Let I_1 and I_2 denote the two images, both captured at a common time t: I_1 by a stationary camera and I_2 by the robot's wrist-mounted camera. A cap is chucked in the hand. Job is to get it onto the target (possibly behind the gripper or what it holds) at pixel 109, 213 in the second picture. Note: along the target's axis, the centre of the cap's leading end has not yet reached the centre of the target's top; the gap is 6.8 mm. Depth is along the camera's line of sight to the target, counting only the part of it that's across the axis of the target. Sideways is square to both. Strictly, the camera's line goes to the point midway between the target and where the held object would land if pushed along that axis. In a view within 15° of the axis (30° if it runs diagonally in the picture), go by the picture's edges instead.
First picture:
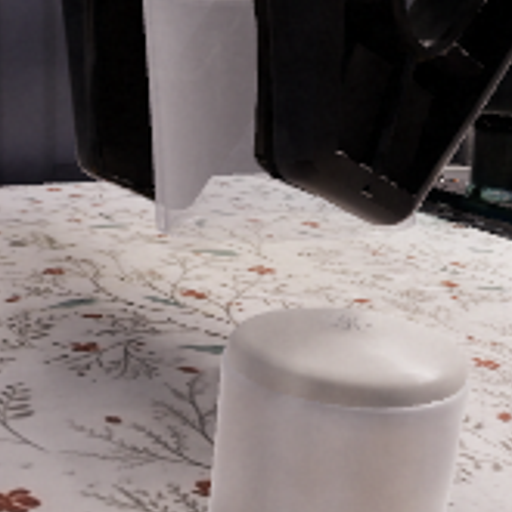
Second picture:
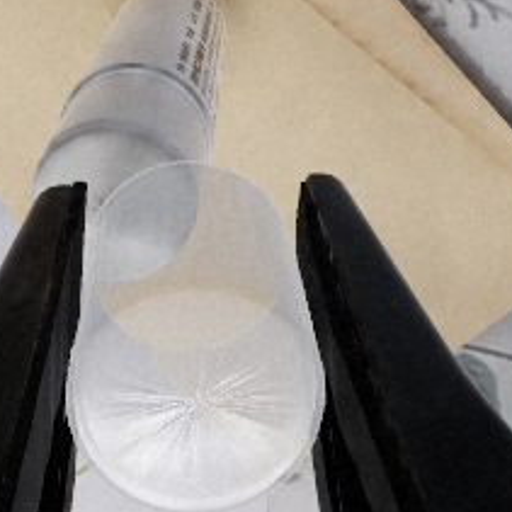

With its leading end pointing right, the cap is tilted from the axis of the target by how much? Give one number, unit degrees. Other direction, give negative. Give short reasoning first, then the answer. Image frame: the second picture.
Leading end at (189, 257)
20 mm back along its center line: (194, 367)
If it were straight, that would be at (172, 369)
The difference has a component of 21.3 px right
At about 9.86 px/mm, that's 21.3 / 9.86 = 2.2 mm
Its rear end leans asin(2.2 / 20) = 6° that way, so its leading end points left
Answer: -6
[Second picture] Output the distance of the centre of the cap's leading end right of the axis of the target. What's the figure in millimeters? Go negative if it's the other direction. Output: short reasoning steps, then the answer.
Leading end at (189, 257), target at (109, 213)
Gap along the axis ≈ 6.8 mm
Pushed straight on, it lands at (193, 228)
Its miss has a component of 85.5 px right
Scale that way ≈ 7.5 px/mm
Offset = 85.5 / 7.5 = 11.4 mm
Answer: 11.4
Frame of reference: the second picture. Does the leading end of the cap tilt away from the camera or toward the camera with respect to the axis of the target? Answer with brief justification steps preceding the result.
Leading end at (189, 257)
20 mm back along its center line: (194, 367)
If it were straight, that would be at (172, 369)
The difference has a component of 7.1 px toward the camera
At about 8.82 px/mm, that's 7.1 / 8.82 = 0.8 mm
Its rear end leans asin(0.8 / 20) = 2° that way, so its leading end points away from the camera
Answer: Away
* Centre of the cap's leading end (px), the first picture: (286, 224)
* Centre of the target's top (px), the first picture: (350, 322)
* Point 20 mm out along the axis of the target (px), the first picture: (364, 99)
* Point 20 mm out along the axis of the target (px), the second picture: (76, 307)
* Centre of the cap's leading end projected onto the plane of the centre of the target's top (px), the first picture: (282, 290)
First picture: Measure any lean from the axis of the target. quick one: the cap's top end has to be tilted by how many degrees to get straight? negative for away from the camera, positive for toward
+4°
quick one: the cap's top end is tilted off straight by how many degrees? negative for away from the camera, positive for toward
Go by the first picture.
-4°
